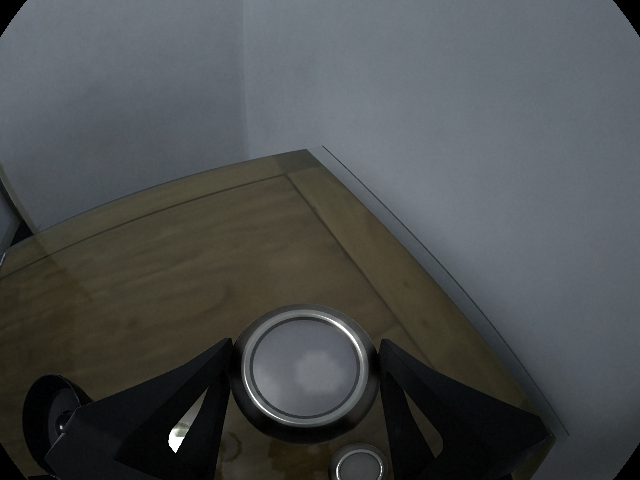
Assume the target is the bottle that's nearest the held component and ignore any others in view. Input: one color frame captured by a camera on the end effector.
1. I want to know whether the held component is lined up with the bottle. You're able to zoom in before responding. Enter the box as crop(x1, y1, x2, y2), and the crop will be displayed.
crop(160, 200, 440, 480)
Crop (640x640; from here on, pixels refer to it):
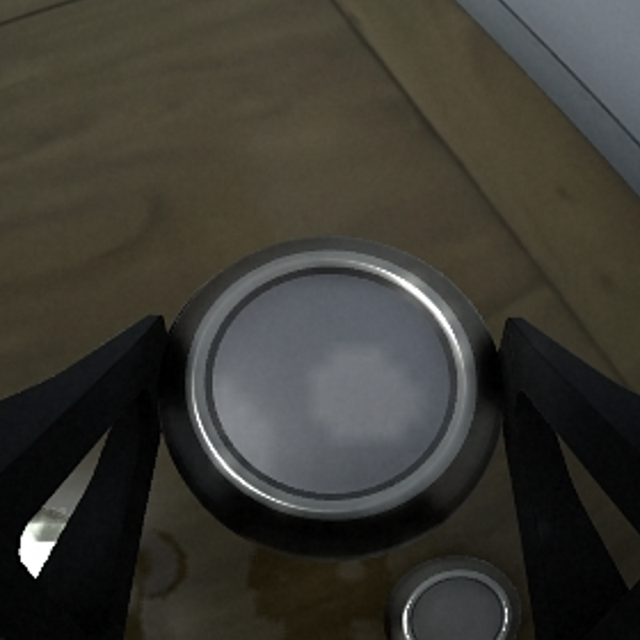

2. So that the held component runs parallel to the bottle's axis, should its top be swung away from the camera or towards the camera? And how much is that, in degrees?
0°

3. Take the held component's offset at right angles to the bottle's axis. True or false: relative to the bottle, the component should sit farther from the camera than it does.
True

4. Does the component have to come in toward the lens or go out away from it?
out

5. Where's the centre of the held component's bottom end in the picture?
(330, 395)

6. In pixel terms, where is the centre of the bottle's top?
(308, 377)

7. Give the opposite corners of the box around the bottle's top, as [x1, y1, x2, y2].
[155, 244, 461, 529]

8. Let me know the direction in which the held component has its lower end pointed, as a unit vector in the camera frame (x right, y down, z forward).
[-0.05, 0.69, 0.72]

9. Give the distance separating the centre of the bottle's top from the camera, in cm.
11.8 cm

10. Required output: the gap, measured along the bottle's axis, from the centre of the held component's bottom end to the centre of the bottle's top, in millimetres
1.0 mm
